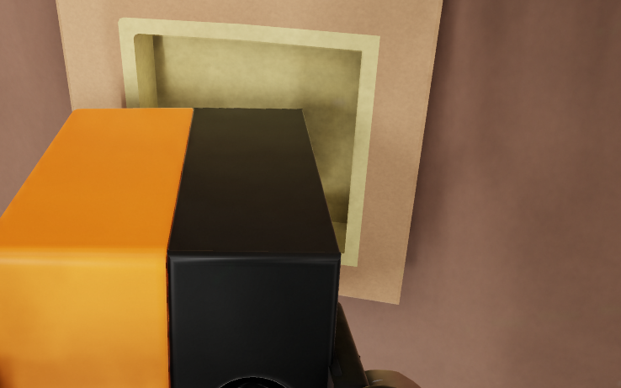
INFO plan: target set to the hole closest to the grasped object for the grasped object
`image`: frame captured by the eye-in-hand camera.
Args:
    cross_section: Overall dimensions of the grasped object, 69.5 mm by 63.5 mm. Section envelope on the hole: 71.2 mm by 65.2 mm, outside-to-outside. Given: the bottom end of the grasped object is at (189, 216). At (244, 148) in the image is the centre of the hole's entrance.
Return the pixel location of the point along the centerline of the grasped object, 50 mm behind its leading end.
(174, 321)
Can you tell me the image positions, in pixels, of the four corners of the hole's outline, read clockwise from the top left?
(132, 30), (362, 49), (344, 254), (150, 226)
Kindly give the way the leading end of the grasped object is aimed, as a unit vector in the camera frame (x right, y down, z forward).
[0.01, -0.34, 0.94]
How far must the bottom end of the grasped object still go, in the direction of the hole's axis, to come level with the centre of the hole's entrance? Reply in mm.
18.7 mm
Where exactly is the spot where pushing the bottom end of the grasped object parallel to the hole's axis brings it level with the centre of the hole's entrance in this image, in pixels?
(206, 180)
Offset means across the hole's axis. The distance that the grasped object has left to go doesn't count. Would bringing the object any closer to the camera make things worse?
No
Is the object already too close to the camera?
No
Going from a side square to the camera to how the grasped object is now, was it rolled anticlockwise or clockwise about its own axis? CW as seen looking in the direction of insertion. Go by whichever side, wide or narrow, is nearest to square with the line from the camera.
anticlockwise
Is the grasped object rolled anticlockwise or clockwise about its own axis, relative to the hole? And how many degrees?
clockwise, 0.2°
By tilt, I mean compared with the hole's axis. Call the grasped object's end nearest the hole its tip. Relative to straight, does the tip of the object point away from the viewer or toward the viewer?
away
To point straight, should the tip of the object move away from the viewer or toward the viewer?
toward
